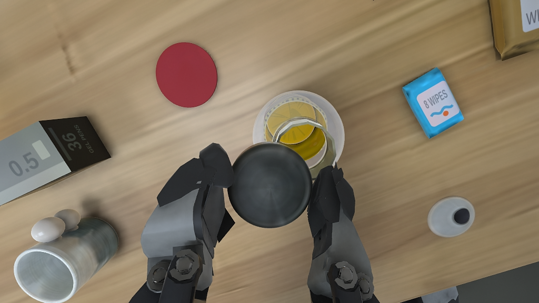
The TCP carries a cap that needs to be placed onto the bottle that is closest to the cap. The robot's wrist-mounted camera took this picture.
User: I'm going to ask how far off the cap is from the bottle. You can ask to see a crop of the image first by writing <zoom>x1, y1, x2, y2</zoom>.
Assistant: <zoom>180, 30, 410, 260</zoom>
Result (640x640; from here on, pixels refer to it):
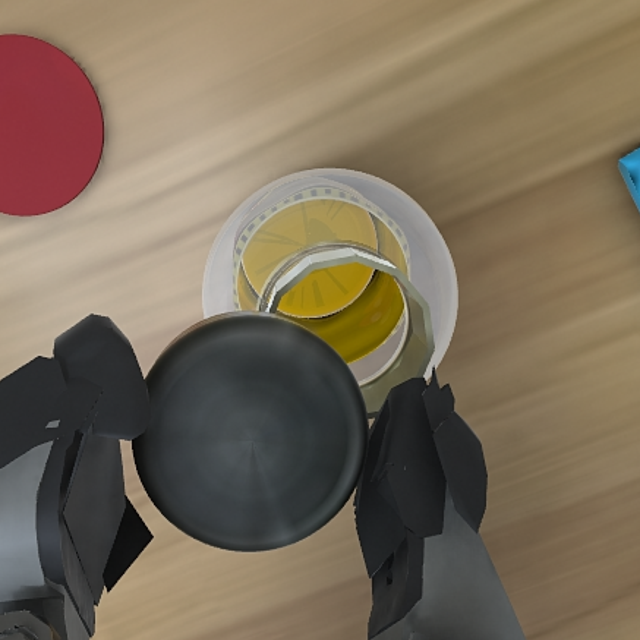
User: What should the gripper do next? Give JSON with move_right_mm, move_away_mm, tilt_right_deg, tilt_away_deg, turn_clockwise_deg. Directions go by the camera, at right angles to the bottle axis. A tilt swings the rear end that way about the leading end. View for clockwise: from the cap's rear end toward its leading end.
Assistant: {"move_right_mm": 21.2, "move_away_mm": -10.6, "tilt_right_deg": -6, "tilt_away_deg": 8, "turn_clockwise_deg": 0}
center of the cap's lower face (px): [246, 416]
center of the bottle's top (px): [347, 341]
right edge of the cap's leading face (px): [351, 405]
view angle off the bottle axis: 15°
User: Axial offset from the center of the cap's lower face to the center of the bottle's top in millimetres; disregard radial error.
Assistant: Unclear from nearly end-on: about 3 to 18 mm. A look from the side would help.
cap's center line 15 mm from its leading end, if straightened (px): [242, 446]
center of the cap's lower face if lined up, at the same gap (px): [352, 355]
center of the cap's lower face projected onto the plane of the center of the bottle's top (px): [249, 398]
